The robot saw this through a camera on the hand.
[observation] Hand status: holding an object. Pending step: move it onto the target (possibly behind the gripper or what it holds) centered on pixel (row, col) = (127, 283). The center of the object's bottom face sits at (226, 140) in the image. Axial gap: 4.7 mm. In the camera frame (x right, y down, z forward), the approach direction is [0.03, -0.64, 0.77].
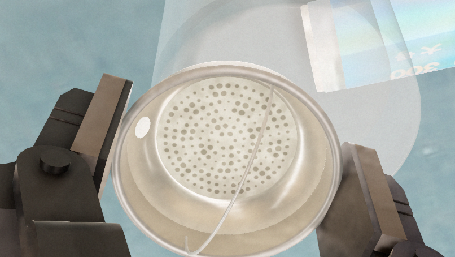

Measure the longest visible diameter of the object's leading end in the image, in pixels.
162 px
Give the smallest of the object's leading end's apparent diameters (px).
142 px
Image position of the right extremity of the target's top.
(421, 122)
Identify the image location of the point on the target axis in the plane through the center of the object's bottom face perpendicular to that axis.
(284, 139)
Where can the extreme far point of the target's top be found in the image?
(283, 224)
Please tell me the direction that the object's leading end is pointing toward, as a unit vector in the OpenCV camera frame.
[0.03, -0.52, 0.85]
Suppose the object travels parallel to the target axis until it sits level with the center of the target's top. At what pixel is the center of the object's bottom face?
(226, 128)
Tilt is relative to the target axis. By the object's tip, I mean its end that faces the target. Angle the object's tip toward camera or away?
toward
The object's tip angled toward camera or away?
away
